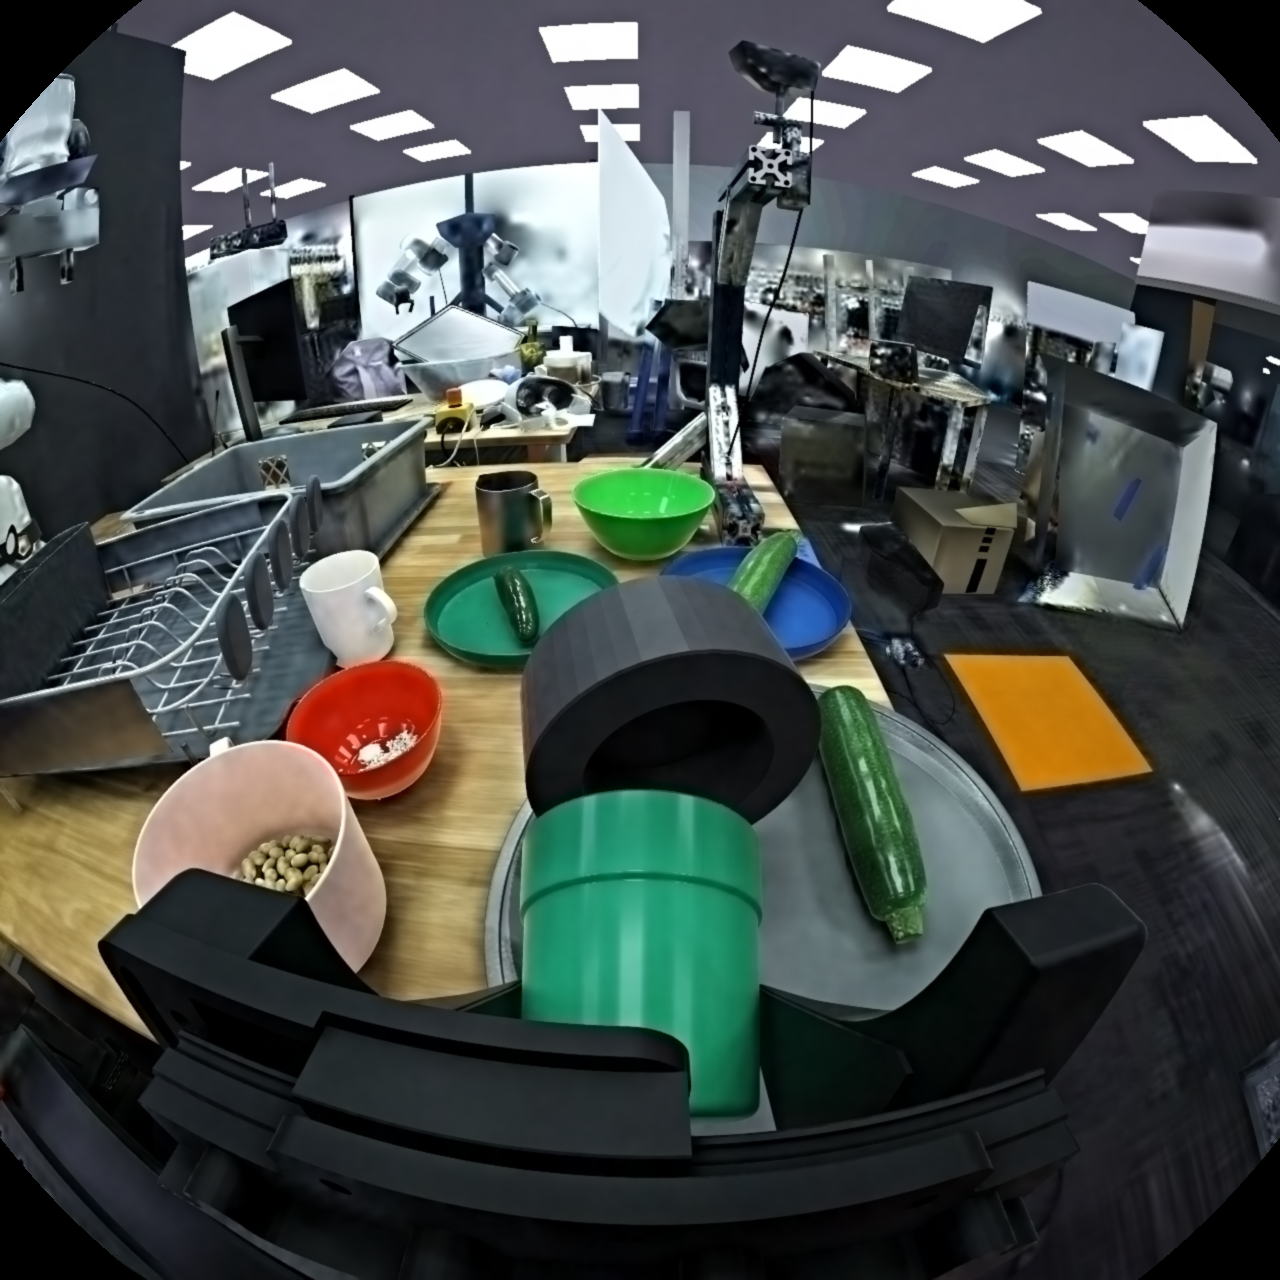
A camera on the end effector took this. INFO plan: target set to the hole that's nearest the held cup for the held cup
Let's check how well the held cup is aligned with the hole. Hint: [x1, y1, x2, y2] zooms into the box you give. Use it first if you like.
[300, 520, 890, 1110]
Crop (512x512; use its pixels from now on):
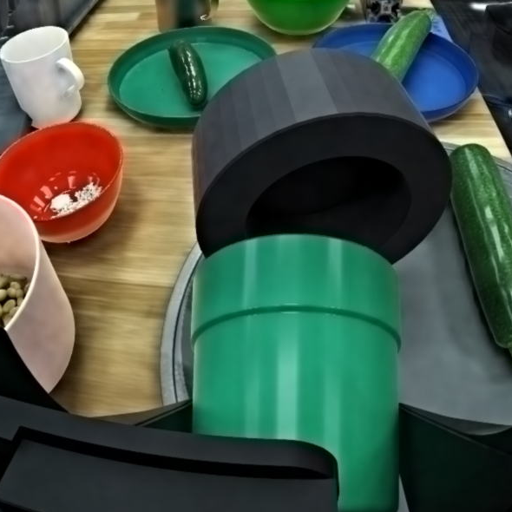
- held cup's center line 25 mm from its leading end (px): (295, 355)
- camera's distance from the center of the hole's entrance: 21.5 cm
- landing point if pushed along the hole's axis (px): (277, 215)
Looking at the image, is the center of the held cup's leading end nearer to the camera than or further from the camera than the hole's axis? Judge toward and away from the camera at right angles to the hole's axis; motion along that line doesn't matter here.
nearer
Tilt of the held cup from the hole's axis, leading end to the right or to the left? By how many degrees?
12° right
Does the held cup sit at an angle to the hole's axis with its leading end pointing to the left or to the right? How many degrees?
12° right
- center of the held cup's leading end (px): (296, 293)
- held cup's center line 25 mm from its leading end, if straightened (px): (311, 353)
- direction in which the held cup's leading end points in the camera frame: [0.01, -0.61, 0.80]
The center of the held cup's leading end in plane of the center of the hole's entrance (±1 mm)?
no
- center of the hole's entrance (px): (330, 221)
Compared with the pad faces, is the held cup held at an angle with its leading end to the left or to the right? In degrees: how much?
1° left
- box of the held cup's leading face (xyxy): [194, 232, 398, 336]
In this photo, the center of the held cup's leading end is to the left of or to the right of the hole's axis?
left
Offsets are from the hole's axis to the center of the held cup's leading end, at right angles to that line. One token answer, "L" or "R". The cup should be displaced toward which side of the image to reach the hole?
R
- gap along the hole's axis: 40 mm
